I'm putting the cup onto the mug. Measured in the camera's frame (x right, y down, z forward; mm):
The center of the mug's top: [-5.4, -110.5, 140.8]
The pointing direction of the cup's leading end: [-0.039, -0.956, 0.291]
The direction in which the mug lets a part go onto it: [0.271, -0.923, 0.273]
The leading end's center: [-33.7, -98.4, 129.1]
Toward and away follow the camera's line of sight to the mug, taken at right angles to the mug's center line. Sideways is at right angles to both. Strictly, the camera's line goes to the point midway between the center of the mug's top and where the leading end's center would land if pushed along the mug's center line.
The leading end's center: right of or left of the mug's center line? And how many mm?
24.0 mm left
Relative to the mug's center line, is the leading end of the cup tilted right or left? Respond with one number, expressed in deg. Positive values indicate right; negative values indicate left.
-15
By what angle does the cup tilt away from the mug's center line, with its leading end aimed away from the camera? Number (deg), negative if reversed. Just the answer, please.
9
